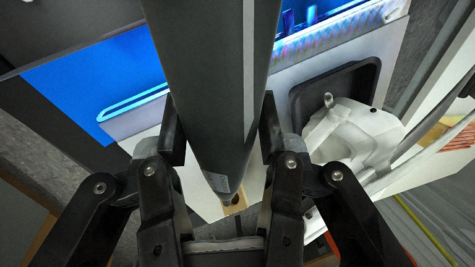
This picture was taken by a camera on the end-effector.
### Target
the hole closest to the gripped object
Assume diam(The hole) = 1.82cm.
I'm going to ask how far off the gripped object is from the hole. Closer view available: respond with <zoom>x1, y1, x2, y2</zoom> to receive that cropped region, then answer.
<zoom>180, 150, 280, 250</zoom>
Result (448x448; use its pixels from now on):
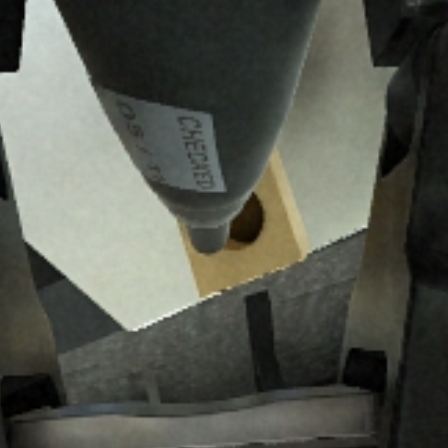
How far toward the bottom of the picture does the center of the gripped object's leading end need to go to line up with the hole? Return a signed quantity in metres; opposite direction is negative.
-0.0032
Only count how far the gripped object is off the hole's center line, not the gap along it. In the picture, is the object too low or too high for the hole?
It's too low in the picture.
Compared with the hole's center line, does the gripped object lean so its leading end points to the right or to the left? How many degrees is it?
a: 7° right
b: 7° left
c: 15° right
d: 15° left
b
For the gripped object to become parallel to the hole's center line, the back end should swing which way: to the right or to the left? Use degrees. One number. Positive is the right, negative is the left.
-7
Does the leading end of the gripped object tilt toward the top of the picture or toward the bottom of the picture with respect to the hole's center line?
Down
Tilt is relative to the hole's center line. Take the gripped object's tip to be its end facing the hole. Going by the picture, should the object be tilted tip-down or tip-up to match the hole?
tip-up
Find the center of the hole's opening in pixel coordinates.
(233, 217)
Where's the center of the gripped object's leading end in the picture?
(208, 235)
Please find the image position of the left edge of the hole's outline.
(203, 217)
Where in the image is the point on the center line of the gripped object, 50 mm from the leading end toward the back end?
(203, 144)
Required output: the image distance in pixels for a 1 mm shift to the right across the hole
3.4
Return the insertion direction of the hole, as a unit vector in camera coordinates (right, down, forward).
[0.12, 0.30, 0.95]
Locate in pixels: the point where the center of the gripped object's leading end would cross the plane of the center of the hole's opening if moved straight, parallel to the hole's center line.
(225, 228)
